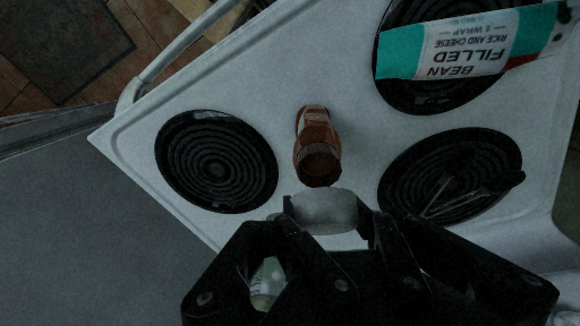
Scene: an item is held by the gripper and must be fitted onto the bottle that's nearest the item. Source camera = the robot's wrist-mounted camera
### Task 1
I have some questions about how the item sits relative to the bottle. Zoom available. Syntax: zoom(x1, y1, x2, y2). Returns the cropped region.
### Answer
zoom(270, 130, 390, 250)
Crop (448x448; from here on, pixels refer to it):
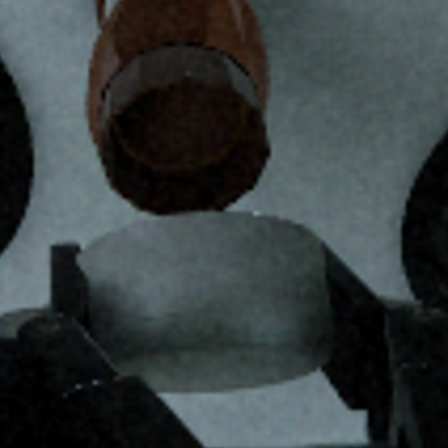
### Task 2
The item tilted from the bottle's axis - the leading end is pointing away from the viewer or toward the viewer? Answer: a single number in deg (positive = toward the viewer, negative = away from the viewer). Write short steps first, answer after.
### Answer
If it were straight, the item would be seen about 43° from end-on
It's seen about 70° from end-on
Its rear end leans 70 - 43 = 27° away from the viewer, so its leading end points toward the viewer
So: 27
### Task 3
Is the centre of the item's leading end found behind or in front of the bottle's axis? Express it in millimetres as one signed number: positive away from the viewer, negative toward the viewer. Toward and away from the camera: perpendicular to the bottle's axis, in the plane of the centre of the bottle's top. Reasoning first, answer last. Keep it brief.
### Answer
Leading end at (195, 261), bottle at (183, 153)
Gap along the axis ≈ 44.0 mm
Pushed straight on, it lands at (181, 152)
Its miss has a component of 0.9 px toward the viewer
Scale that way ≈ 2.98 px/mm
Offset = 0.9 / 2.98 = 0.3 mm
So: -0.3
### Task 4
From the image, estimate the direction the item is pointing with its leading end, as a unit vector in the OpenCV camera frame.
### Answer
[-0.02, -0.84, 0.53]
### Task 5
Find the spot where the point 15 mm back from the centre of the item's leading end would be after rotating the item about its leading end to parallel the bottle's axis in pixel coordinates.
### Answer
(201, 311)
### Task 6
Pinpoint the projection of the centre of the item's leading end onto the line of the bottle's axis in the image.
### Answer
(198, 261)
